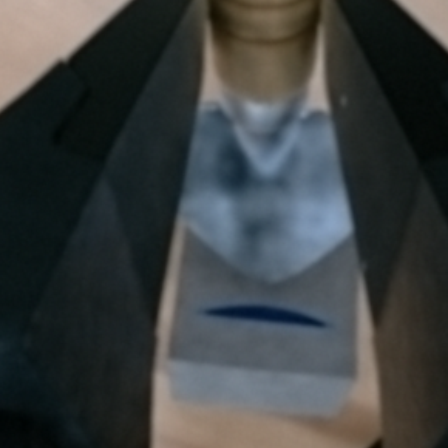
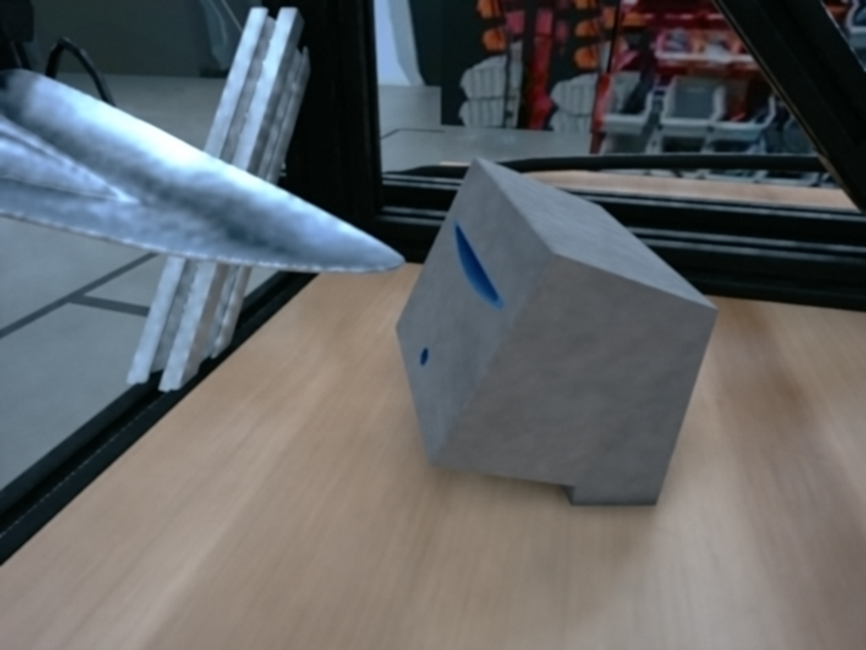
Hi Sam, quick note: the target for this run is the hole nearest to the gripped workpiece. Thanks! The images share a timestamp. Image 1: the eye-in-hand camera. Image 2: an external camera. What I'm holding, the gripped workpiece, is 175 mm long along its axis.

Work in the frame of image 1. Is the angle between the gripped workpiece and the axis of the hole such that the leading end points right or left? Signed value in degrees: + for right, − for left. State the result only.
5
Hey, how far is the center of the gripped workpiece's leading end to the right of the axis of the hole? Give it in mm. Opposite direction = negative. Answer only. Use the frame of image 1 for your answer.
-1.3
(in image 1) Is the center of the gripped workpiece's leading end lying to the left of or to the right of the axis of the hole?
Left
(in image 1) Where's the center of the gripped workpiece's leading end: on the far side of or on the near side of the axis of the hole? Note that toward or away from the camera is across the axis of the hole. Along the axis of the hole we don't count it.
Far side
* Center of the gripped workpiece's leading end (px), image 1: (267, 281)
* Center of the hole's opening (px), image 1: (266, 313)
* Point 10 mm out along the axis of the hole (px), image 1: (269, 299)
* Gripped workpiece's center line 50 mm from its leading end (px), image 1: (266, 172)
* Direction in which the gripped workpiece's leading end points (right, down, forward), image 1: [-0.08, 0.64, 0.76]
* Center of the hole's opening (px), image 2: (471, 265)
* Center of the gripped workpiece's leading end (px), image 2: (404, 261)
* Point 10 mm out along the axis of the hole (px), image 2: (428, 252)
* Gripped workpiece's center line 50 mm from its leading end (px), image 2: (118, 188)
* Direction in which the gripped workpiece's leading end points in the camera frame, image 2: [0.87, 0.17, 0.46]
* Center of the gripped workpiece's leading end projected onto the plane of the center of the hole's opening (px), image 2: (466, 279)
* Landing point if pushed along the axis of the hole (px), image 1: (263, 303)
